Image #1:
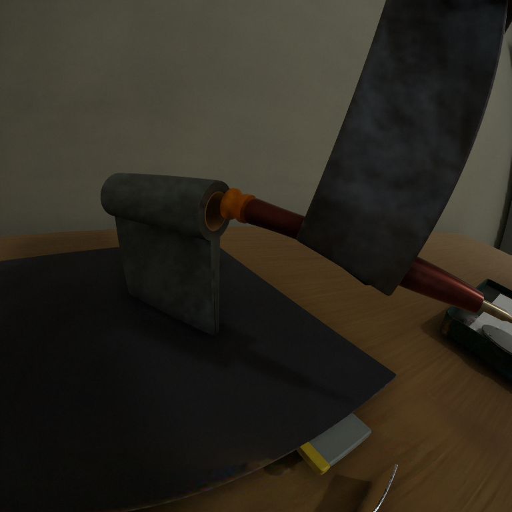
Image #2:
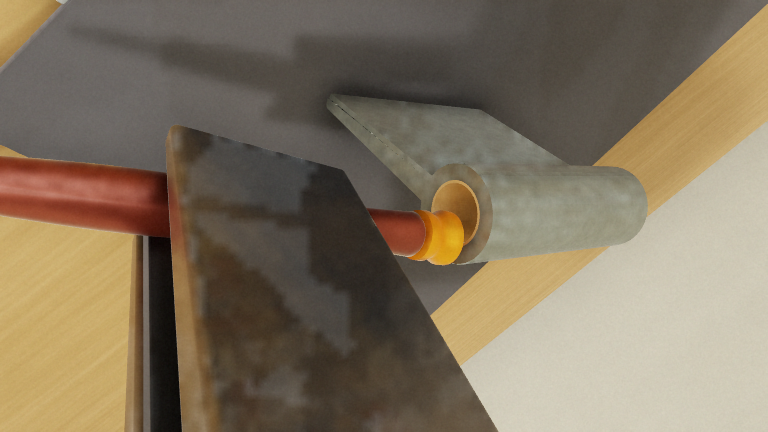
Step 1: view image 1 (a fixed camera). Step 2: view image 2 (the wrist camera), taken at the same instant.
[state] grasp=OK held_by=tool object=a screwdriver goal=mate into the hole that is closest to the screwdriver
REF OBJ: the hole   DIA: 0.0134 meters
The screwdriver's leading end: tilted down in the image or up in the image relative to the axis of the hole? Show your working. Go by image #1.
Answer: Leading end at [229, 202]
50 mm back along its center line: [363, 252]
If it were straight, that would be at [369, 232]
The difference has a component of 20.8 px down in the image
At about 3.31 px/mm, that's 20.8 / 3.31 = 6.3 mm
Its tail end leans asin(6.3 / 50) = 7° that way, so its leading end points up in the image
Answer: up
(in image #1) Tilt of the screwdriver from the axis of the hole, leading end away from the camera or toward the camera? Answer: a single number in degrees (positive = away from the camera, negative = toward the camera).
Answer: 4
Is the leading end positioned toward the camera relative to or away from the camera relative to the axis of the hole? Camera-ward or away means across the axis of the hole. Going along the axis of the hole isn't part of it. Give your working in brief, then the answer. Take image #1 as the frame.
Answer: Image #1: leading end at [229, 202], hole at [216, 211]
Image #2: leading end at [446, 238], hole at [454, 213]
Let g be the gap along the axis, d the offset away from image #1's camera, and s the offset downward in image #1
s ≈ -3.8 mm
In image #1 it looks 3.8 mm out along the axis: 0.84 g + 0.54 d + 0.01 s = 3.8
In image #2 it looks 5.2 mm across the axis (down is positive): 0.62 d - 0.78 s = 5.2
Solving: g = 2.3 mm, d = 3.6 mm
Answer: away
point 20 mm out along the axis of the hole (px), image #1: [268, 221]
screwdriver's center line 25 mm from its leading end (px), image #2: [351, 227]
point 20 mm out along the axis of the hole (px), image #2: [382, 217]
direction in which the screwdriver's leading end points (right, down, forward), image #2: [0.79, 0.11, 0.60]
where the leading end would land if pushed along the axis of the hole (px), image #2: [454, 237]
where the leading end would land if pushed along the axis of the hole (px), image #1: [224, 201]
